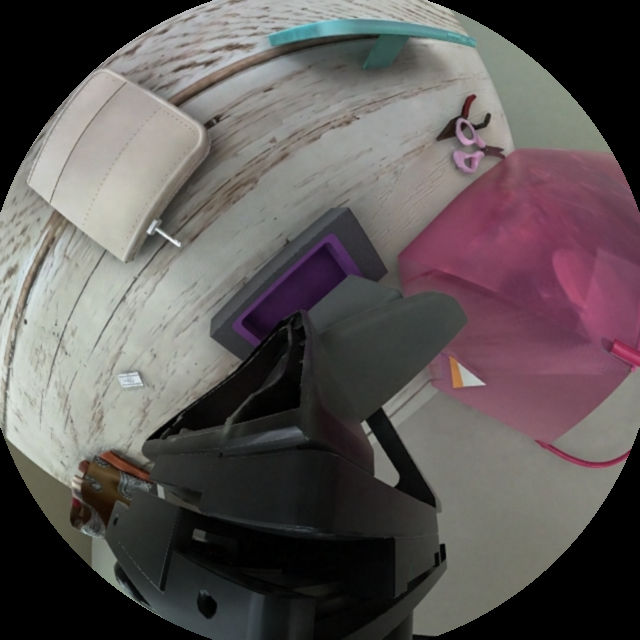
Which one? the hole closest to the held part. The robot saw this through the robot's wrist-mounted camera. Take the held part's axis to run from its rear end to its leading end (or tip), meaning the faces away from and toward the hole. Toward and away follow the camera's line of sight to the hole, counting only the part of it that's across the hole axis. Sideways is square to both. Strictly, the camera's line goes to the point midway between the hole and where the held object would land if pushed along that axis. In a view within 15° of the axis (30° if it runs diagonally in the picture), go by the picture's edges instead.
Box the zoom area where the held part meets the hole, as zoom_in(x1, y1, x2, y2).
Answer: zoom_in(160, 230, 440, 510)
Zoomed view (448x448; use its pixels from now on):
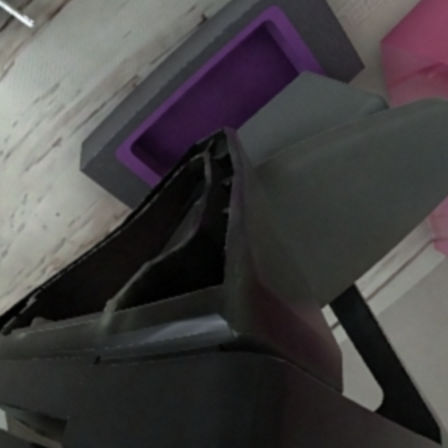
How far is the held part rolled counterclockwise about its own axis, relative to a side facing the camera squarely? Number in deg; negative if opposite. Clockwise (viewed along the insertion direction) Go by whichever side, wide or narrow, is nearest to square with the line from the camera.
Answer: -3
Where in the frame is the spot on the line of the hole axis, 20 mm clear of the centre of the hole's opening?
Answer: (246, 134)
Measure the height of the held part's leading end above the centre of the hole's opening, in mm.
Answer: 7 mm
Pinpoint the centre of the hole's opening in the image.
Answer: (228, 115)
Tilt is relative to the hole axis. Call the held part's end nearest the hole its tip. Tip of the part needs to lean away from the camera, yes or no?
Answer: No
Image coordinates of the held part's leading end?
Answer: (265, 154)
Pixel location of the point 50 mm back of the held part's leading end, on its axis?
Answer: (321, 212)
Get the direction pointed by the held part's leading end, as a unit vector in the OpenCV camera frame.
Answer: [-0.31, -0.32, 0.90]
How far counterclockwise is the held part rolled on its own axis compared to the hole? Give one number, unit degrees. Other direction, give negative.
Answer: -2
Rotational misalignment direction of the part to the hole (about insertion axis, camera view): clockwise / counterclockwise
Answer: clockwise
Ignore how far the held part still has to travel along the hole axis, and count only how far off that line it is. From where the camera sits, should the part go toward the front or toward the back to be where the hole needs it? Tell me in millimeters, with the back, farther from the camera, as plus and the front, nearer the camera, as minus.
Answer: -22 mm
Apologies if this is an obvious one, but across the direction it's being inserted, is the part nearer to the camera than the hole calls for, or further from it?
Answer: further
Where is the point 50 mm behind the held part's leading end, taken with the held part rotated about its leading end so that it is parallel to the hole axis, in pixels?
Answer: (330, 225)
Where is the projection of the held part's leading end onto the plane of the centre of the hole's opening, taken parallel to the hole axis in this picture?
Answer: (259, 148)
